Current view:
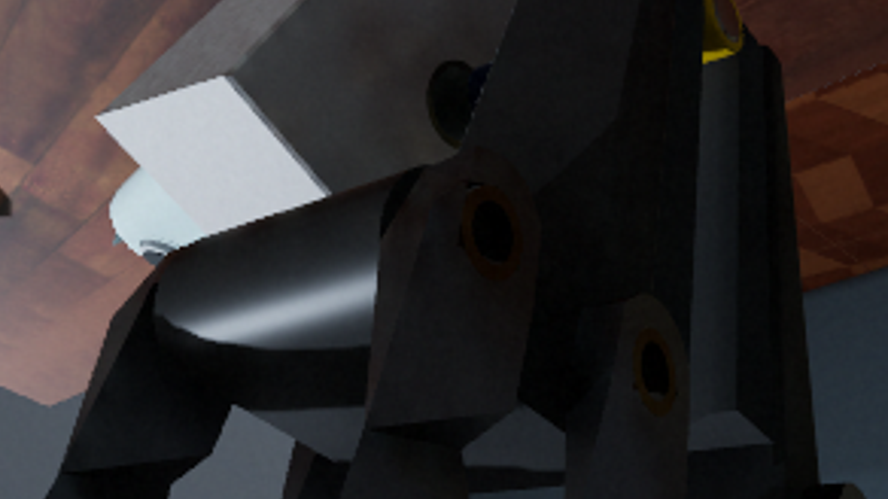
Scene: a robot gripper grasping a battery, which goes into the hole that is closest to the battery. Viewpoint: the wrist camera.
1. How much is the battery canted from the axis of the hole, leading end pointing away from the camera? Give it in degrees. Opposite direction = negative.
-4

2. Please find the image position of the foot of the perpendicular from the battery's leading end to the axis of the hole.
(471, 100)

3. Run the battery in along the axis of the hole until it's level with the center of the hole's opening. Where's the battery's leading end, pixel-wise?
(469, 102)

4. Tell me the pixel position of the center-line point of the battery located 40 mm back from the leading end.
(700, 24)

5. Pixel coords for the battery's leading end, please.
(481, 99)

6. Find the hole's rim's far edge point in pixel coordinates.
(482, 98)

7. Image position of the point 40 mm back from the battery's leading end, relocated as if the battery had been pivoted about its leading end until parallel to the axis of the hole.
(699, 49)

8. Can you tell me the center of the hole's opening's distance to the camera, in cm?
14.3 cm

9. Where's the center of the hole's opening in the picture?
(459, 103)

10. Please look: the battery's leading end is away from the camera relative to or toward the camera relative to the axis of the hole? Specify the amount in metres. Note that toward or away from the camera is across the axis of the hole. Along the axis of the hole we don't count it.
Away, 0.002 m

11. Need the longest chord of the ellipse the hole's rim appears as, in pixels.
73 px

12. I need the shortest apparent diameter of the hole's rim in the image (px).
50 px

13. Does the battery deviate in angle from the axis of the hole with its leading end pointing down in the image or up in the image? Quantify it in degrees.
Down, 5 deg

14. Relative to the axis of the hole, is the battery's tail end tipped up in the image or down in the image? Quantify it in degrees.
Up, 5 deg
